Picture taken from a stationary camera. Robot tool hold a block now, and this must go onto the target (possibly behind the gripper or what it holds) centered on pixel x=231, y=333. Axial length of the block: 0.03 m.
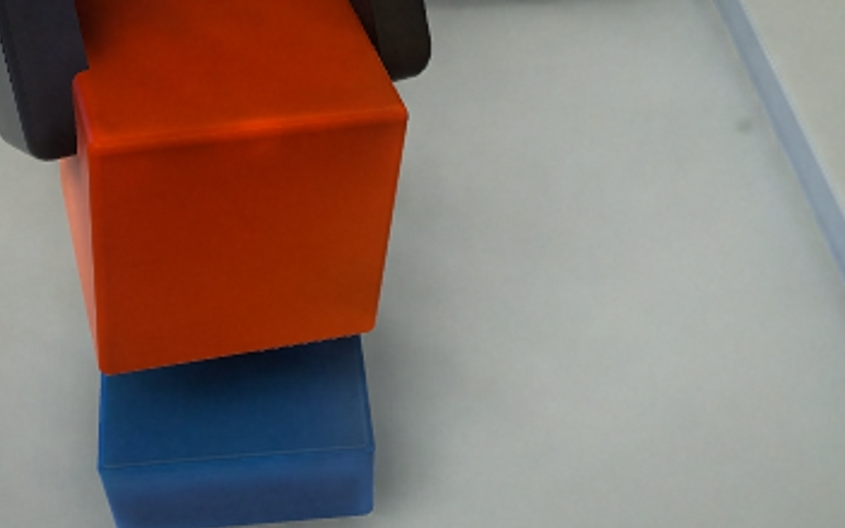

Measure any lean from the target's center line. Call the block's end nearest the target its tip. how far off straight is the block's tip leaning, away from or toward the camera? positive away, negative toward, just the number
-7°

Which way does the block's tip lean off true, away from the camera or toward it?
Toward

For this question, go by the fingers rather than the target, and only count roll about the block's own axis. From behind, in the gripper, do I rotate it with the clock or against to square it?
against

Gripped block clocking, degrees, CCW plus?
-8°

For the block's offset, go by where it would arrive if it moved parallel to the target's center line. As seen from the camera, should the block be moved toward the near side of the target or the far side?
near

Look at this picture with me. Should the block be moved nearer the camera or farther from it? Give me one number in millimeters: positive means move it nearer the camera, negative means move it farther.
+3.1 mm

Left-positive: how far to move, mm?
-1.0 mm

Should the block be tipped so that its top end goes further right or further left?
left

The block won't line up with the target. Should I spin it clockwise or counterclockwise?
Spin it 11° clockwise.
